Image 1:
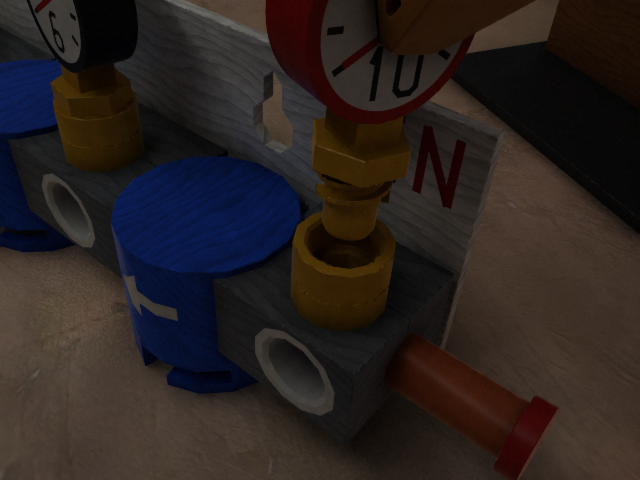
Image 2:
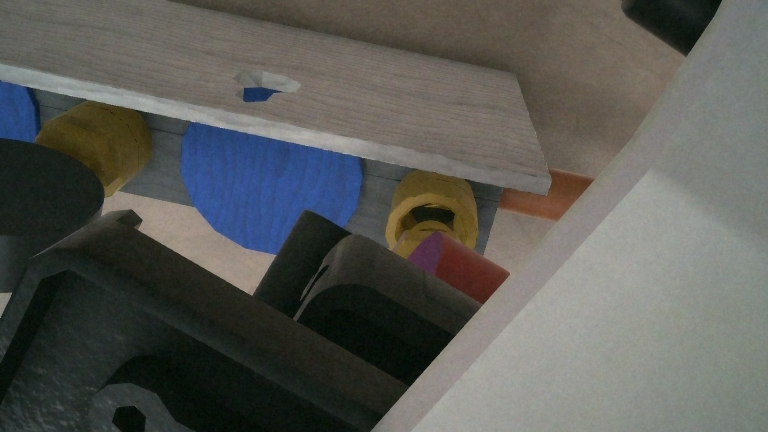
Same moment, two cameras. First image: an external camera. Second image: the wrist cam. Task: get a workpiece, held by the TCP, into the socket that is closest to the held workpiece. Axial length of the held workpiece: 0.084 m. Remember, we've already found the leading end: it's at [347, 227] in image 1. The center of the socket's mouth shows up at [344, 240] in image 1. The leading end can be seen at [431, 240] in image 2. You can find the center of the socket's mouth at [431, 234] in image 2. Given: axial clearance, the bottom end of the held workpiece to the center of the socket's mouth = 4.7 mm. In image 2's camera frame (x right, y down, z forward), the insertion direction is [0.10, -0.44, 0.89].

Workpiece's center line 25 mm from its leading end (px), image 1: [359, 148]
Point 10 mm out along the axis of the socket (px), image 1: [347, 213]
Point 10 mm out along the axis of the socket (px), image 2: [429, 250]
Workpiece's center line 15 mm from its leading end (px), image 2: [429, 260]
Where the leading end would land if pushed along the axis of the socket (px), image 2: [431, 233]
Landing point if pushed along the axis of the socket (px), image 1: [346, 239]

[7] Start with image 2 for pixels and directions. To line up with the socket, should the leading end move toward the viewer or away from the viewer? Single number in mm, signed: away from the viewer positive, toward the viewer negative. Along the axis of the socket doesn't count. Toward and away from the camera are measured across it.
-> 1

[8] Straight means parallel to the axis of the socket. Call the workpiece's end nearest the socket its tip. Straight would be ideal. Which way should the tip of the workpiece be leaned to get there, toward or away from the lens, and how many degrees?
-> Toward the lens, 5°

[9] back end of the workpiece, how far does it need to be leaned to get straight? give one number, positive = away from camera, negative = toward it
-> +5°

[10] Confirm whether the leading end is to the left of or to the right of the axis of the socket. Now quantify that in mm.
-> 0 mm
